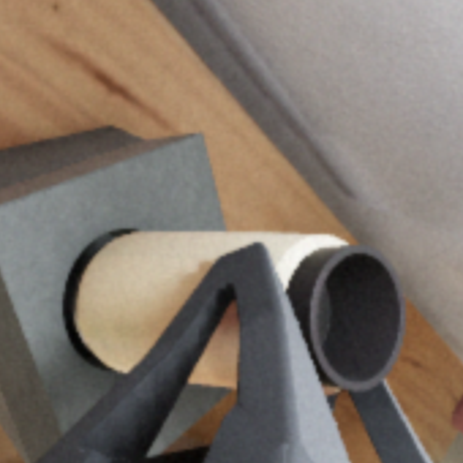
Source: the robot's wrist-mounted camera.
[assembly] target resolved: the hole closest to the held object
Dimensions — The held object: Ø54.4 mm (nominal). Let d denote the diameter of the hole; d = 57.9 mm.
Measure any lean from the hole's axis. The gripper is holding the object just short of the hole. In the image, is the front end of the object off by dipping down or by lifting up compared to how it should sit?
down

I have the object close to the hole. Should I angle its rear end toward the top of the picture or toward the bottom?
Bottom

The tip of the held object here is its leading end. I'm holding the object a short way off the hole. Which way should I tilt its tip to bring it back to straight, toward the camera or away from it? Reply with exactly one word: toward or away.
toward

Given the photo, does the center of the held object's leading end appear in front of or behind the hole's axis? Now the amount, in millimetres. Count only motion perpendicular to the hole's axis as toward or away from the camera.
in front, 1 mm
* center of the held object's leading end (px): [136, 301]
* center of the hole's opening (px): [125, 299]
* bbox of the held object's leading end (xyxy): [72, 236, 191, 368]
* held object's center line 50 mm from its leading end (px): [209, 306]
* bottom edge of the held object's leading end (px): [126, 368]
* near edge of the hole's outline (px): [64, 290]
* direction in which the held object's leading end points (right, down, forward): [-0.62, 0.05, 0.78]
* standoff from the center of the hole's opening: 9 mm
